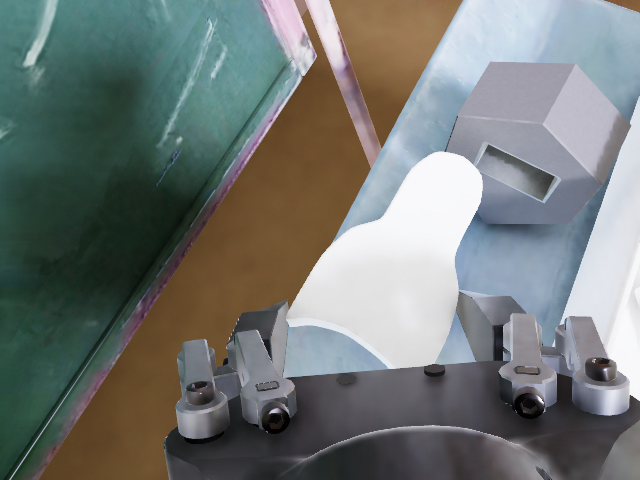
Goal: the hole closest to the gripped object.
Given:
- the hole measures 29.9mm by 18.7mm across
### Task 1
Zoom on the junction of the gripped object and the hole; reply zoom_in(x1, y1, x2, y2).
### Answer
zoom_in(280, 0, 630, 350)
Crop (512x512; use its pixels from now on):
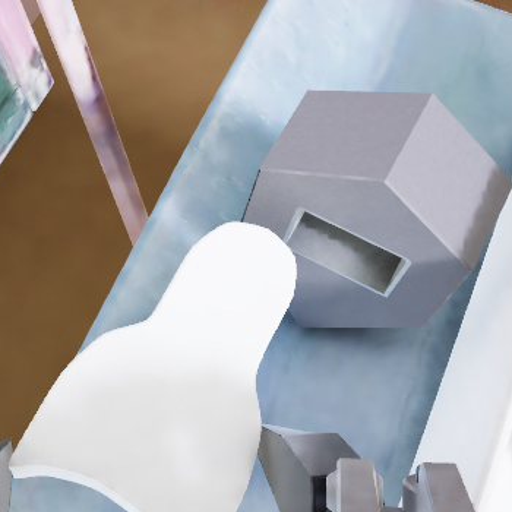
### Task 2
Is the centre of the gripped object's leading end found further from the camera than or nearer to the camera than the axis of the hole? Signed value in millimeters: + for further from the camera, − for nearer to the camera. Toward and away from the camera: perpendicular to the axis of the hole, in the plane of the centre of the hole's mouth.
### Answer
-0.8
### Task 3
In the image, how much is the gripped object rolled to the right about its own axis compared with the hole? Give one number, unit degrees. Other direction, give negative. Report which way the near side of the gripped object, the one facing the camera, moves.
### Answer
1
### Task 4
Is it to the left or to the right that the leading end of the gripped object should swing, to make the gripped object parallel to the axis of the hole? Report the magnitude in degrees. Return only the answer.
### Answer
0°
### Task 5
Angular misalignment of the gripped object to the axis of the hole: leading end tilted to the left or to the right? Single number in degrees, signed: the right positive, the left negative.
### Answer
0
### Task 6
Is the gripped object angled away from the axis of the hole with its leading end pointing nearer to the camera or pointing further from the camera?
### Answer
Nearer
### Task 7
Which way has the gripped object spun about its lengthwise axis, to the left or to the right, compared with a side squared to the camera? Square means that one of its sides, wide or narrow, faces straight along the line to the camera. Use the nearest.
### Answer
Left
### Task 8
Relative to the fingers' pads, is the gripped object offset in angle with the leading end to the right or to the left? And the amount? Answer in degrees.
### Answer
34° right
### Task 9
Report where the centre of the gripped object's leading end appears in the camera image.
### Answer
[262, 241]
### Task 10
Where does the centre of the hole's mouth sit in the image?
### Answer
[343, 252]
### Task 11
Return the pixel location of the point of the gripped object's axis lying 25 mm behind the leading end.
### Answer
[217, 317]
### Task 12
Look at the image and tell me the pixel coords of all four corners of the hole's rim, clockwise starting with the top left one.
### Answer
[301, 209], [407, 260], [383, 294], [285, 245]
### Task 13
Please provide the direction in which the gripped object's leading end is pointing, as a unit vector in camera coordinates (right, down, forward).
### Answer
[0.52, -0.83, 0.22]
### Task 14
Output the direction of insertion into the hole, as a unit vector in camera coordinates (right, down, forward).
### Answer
[0.52, -0.78, 0.35]
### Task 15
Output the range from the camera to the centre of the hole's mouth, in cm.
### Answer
25.9 cm
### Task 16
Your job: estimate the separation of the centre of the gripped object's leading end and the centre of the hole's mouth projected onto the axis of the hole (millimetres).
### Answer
9.0
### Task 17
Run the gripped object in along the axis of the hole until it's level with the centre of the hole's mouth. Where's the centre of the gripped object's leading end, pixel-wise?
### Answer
[276, 216]
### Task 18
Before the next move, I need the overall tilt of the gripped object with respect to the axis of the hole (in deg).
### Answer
8
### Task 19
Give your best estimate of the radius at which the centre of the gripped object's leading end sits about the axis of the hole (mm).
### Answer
20.3
